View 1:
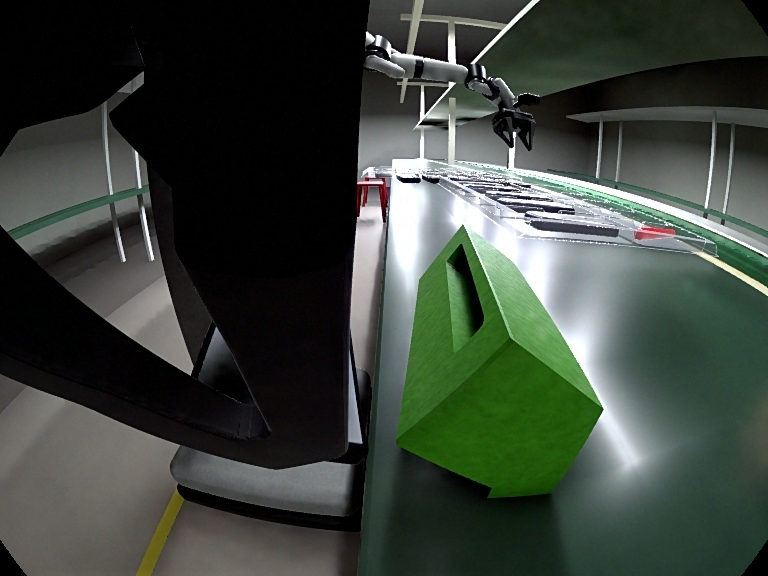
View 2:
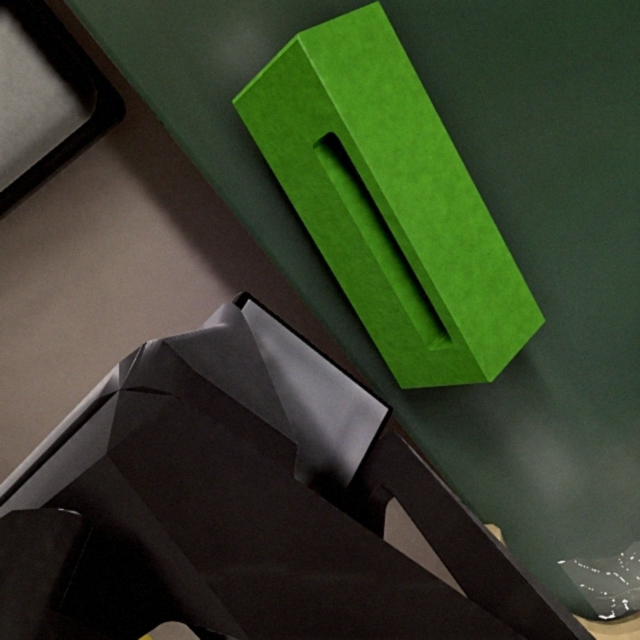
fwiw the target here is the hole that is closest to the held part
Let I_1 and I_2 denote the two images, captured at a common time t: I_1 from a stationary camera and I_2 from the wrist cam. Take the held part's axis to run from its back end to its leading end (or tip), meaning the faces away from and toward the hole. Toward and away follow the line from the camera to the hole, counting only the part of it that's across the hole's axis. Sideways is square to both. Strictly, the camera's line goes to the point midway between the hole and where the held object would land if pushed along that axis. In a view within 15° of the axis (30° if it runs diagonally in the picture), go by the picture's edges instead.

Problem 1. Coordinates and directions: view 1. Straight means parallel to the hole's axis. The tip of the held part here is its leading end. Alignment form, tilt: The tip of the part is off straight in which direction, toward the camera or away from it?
The tip is off straight by 16.4° away from the camera.

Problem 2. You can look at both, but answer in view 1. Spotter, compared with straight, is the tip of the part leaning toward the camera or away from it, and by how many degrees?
Away from the camera, 16.4°

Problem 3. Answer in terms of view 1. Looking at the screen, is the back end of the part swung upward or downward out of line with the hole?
downward

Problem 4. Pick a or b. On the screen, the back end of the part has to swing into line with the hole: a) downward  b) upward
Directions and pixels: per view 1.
b

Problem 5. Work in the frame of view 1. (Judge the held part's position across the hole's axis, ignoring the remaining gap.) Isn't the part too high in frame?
No

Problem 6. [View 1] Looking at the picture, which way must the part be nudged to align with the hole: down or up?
Up

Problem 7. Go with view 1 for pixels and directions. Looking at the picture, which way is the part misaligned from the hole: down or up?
Down

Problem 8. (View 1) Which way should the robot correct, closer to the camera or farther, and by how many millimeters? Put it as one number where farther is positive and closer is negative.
+3 mm

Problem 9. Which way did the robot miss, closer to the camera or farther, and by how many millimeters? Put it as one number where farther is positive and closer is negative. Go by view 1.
-3 mm

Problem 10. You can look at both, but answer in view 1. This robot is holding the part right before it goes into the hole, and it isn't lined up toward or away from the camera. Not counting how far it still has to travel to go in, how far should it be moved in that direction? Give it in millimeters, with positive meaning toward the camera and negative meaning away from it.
-3 mm
